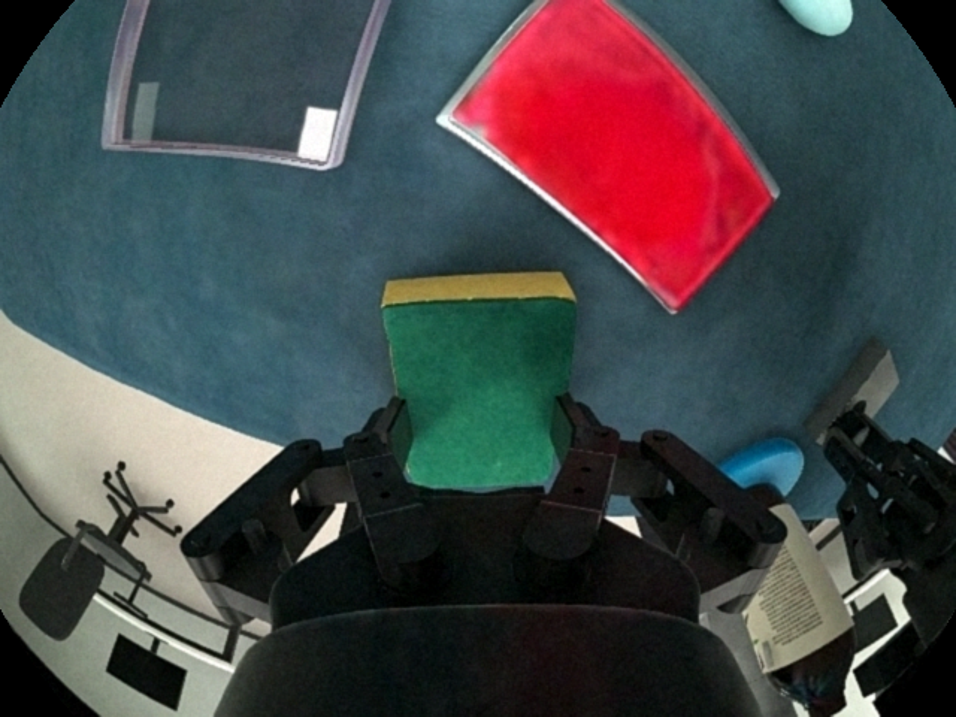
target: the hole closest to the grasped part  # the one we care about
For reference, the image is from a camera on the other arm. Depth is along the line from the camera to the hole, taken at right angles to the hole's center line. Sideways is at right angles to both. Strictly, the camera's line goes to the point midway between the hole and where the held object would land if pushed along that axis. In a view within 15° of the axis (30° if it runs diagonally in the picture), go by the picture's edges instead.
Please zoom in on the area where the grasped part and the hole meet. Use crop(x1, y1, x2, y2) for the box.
crop(760, 360, 910, 510)
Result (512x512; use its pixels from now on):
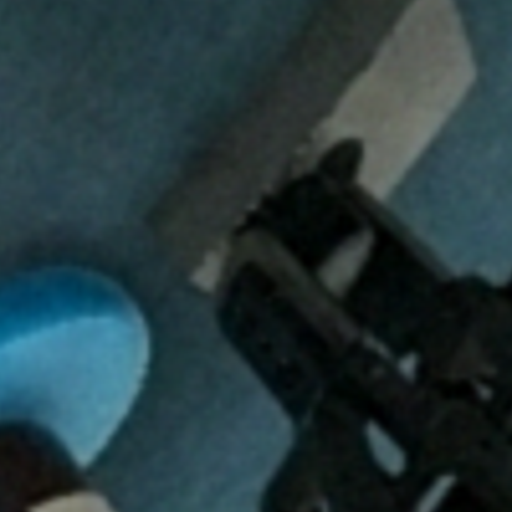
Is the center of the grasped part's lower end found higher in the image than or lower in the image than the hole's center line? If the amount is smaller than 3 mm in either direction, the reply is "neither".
Lower
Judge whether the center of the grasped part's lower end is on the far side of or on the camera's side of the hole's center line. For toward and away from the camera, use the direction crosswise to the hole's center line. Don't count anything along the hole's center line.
Camera's side
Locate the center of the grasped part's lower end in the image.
[278, 226]
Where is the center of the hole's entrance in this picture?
[317, 196]
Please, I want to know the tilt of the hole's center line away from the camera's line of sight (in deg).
69°
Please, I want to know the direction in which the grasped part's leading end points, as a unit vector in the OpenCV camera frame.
[-0.04, -0.52, 0.85]
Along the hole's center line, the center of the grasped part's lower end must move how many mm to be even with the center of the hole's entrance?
1.5 mm
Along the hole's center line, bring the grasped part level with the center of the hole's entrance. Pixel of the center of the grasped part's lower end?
[274, 221]
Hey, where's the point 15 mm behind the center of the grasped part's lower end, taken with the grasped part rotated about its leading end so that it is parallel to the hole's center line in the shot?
[316, 272]
